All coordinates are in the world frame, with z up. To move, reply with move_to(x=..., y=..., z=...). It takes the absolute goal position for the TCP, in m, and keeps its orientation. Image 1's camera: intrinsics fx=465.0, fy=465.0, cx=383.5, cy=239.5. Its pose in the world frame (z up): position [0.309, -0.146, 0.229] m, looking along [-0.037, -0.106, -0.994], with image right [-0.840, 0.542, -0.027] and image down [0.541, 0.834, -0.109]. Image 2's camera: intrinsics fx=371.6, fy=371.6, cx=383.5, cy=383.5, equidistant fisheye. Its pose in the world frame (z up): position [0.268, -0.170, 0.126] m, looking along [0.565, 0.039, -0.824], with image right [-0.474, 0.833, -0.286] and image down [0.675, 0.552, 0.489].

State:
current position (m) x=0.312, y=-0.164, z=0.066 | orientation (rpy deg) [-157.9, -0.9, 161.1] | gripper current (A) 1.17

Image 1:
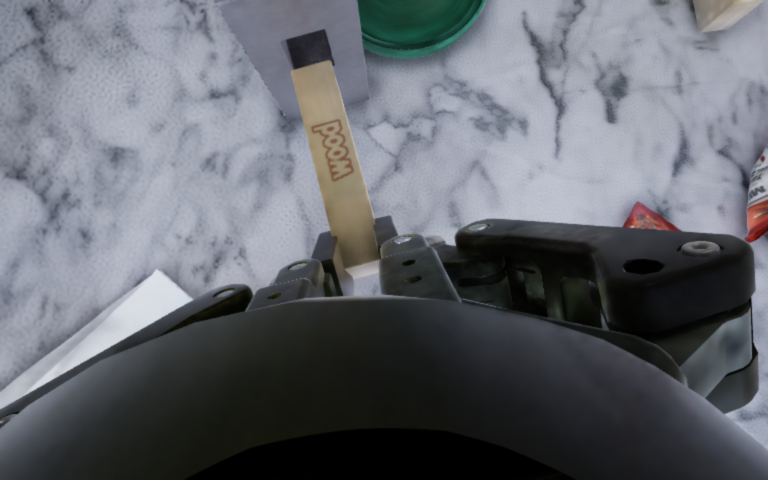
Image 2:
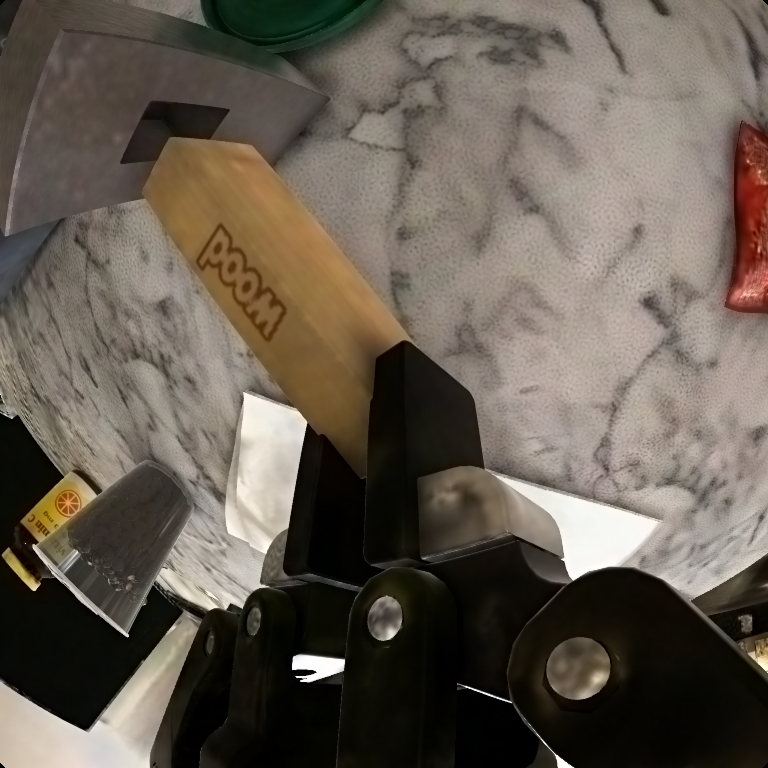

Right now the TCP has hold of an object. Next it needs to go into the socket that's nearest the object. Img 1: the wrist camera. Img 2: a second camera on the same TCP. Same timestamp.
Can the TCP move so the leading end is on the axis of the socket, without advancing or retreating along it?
move_to(x=0.312, y=-0.164, z=0.063)
